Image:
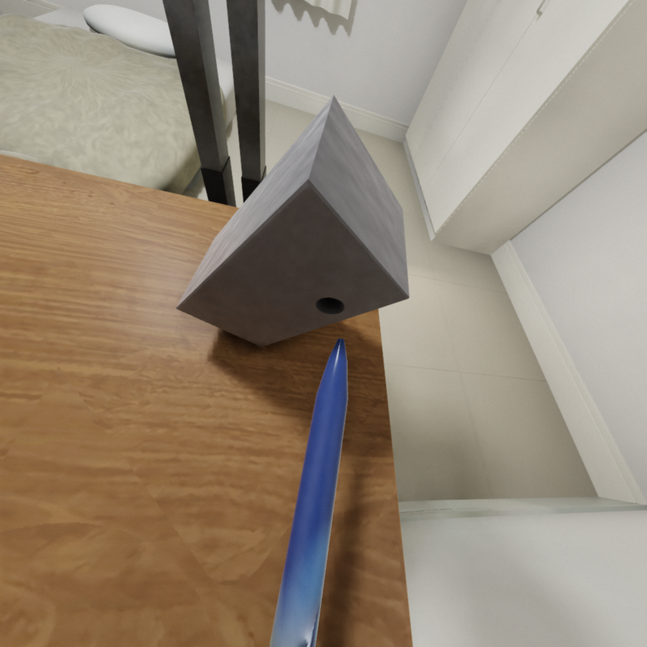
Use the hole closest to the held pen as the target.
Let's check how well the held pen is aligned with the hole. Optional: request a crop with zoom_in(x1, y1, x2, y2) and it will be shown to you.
zoom_in(250, 260, 440, 450)
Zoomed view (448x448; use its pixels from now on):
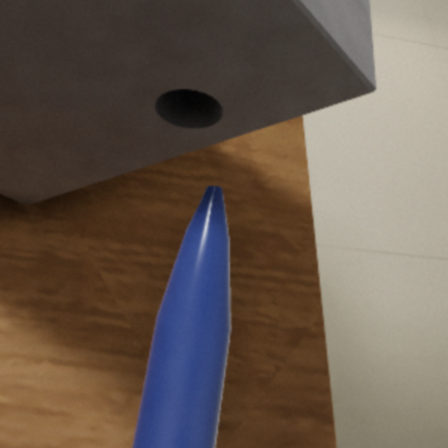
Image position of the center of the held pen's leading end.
(215, 187)
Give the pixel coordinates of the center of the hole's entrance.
(188, 110)
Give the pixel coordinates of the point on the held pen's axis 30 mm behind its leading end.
(182, 387)
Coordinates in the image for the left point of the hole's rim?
(154, 106)
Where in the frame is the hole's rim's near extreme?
(190, 89)
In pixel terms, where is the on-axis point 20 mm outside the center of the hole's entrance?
(174, 211)
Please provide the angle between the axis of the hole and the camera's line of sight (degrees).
56 degrees
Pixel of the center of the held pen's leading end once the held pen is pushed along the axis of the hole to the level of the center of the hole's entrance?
(223, 105)
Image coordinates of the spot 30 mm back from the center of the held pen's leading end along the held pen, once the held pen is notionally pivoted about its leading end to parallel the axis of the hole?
(194, 391)
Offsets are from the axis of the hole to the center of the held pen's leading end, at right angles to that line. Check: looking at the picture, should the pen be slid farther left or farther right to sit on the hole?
Farther left
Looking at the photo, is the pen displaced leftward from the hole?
No
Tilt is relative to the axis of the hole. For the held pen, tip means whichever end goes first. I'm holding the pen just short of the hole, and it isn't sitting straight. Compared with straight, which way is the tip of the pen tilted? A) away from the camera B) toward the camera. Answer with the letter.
B
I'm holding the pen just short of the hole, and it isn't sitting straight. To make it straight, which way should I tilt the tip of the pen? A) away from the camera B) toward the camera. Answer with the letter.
A
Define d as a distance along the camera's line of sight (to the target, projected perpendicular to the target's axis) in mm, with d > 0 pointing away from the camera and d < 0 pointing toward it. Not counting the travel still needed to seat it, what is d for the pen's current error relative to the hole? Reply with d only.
-2.6
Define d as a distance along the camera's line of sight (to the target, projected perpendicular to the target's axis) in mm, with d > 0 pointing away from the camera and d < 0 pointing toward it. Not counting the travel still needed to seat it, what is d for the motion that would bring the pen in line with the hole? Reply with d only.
2.6
